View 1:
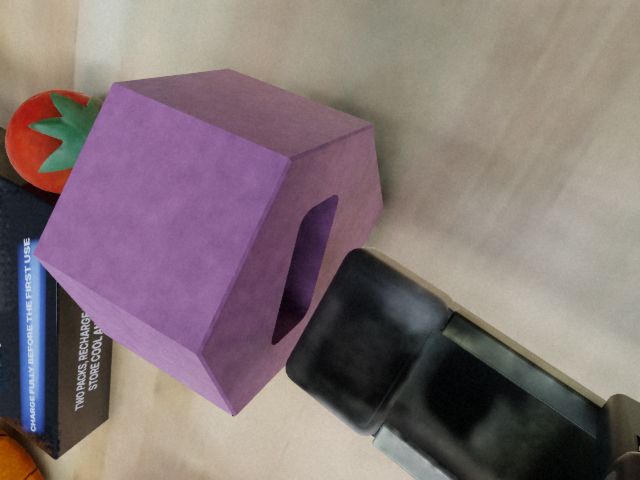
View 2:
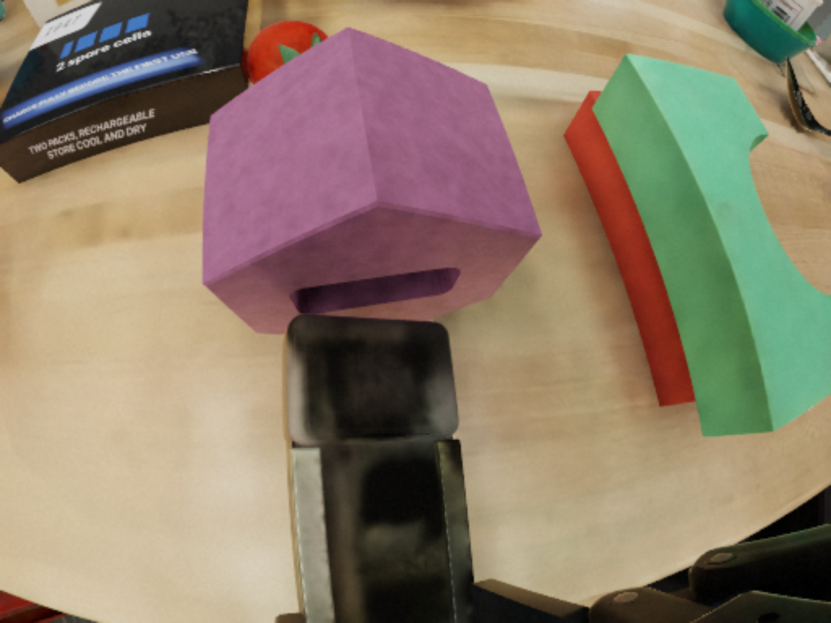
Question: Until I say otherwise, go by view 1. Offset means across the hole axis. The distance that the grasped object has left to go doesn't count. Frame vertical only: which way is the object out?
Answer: Toward the bottom

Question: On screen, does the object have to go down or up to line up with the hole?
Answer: Up

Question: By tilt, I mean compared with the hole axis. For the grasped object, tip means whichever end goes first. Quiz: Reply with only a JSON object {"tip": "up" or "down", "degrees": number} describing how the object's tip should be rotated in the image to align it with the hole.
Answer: {"tip": "down", "degrees": 8}

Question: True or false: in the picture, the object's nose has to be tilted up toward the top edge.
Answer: False

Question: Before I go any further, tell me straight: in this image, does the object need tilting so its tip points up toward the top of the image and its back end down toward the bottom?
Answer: No
